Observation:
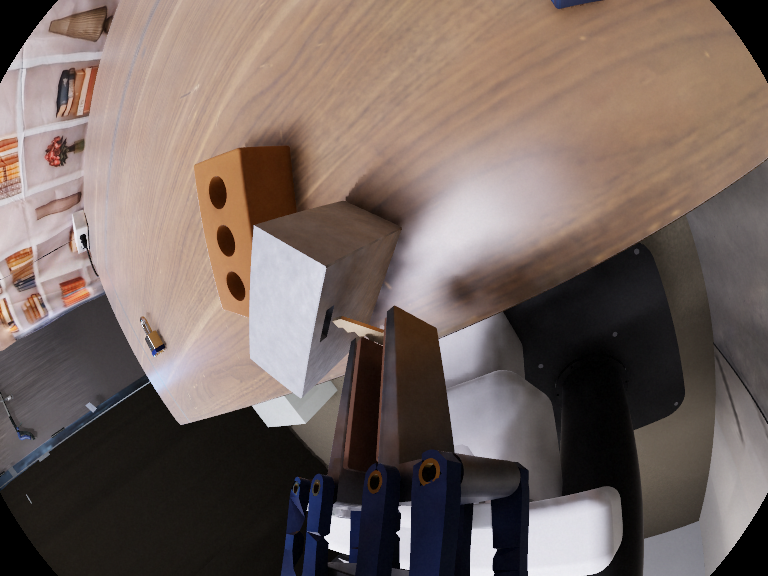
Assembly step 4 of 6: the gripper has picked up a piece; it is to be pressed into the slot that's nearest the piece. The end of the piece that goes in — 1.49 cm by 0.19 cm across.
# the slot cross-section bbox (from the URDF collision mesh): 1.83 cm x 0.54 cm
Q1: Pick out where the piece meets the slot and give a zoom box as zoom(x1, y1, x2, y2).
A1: zoom(280, 290, 390, 400)
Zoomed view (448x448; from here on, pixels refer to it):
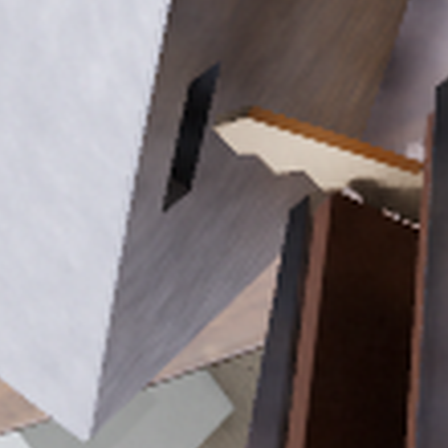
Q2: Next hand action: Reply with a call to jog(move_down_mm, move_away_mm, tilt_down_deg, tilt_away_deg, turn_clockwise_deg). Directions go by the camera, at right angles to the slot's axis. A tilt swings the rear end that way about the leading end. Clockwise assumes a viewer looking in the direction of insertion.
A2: jog(3.1, 0.4, 13, -18, 8)
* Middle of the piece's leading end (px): (215, 120)
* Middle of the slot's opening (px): (190, 140)
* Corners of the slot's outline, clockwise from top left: (189, 82), (222, 59), (190, 190), (160, 215)
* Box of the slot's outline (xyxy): [160, 59, 222, 215]
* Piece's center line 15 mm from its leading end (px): (356, 169)
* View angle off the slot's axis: 69°
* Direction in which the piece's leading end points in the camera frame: [-0.94, -0.33, -0.09]
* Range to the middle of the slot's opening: 12.4 cm
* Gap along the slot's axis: 1.3 mm
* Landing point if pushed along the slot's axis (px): (205, 113)
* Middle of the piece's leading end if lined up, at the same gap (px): (200, 146)
